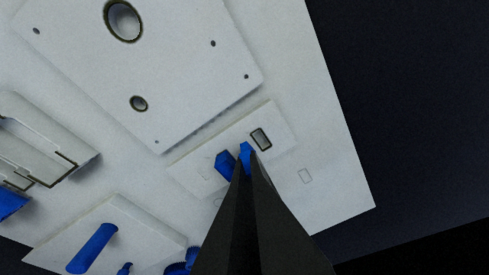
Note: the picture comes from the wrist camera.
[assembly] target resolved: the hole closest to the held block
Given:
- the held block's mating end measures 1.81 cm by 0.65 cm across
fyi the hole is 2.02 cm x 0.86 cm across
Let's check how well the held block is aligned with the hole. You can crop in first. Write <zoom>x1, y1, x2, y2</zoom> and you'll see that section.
<zoom>190, 100, 290, 200</zoom>
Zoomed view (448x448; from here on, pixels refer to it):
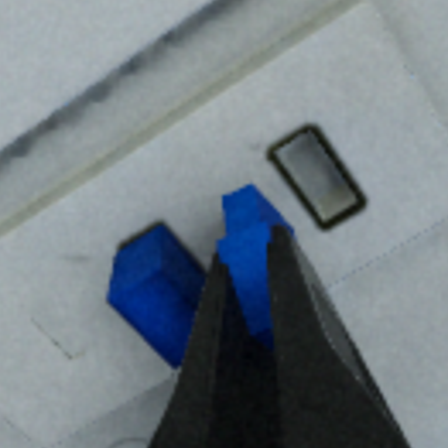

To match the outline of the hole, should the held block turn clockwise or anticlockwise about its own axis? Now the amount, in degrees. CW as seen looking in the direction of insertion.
Anticlockwise, 3 degrees

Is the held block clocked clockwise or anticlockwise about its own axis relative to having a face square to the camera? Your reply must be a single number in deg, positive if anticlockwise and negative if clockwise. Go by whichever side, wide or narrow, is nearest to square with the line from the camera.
20

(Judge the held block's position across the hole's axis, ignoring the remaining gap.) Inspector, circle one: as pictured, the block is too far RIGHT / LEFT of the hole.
Left

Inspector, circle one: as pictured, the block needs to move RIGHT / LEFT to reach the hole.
Right

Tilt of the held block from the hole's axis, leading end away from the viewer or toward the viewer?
Toward

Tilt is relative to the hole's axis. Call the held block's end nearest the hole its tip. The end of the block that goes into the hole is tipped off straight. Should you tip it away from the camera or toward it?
away

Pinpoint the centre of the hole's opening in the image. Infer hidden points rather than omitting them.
(318, 179)

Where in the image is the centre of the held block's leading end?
(258, 213)

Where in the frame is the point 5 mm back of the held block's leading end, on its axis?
(263, 234)

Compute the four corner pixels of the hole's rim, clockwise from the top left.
(272, 153), (310, 129), (361, 203), (325, 225)

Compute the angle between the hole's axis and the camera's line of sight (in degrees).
29 degrees

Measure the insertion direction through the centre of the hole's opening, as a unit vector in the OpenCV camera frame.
[-0.08, -0.43, 0.90]

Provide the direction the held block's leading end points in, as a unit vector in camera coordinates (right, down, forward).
[-0.15, -0.74, 0.65]

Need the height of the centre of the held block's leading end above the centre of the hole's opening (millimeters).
8 mm

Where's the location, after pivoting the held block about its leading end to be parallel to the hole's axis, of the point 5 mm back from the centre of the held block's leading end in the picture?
(261, 226)

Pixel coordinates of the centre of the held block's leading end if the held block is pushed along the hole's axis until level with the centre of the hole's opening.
(254, 193)
